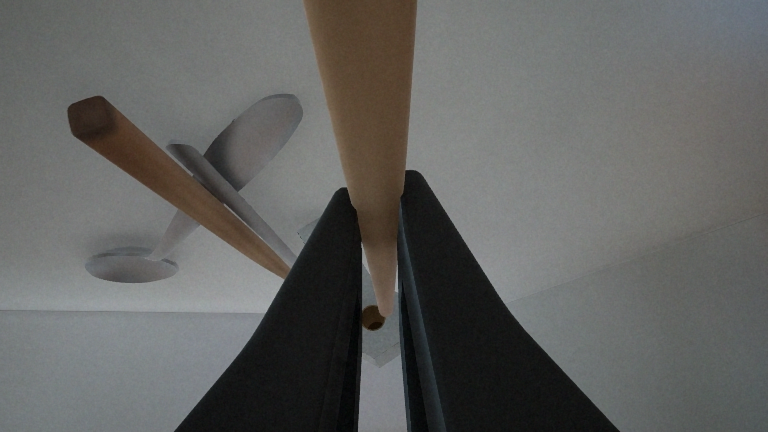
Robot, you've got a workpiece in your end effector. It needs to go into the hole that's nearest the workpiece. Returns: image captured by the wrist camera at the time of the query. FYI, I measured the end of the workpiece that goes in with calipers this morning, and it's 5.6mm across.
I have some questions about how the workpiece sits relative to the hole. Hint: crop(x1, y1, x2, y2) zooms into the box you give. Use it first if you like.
crop(330, 270, 430, 370)
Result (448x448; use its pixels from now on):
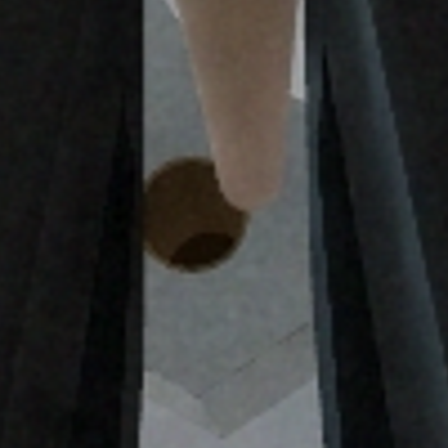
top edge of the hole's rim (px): [192, 161]
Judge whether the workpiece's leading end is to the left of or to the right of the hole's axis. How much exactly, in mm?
right, 5.0 mm
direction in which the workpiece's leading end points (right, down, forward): [0.02, 0.35, 0.94]
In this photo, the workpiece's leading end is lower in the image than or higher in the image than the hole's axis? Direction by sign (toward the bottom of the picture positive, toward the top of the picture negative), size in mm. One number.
-0.1
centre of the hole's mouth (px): [191, 214]
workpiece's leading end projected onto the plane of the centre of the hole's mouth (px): [255, 213]
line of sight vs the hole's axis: 9°
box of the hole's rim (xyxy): [140, 162, 243, 266]
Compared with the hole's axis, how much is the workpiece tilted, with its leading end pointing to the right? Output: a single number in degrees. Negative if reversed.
0
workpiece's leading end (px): [251, 181]
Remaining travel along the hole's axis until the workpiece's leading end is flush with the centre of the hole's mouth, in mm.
Can't tell exactly when looking along the axis: probably 0 to 19 mm. A side view would settle it.
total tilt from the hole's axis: 0°
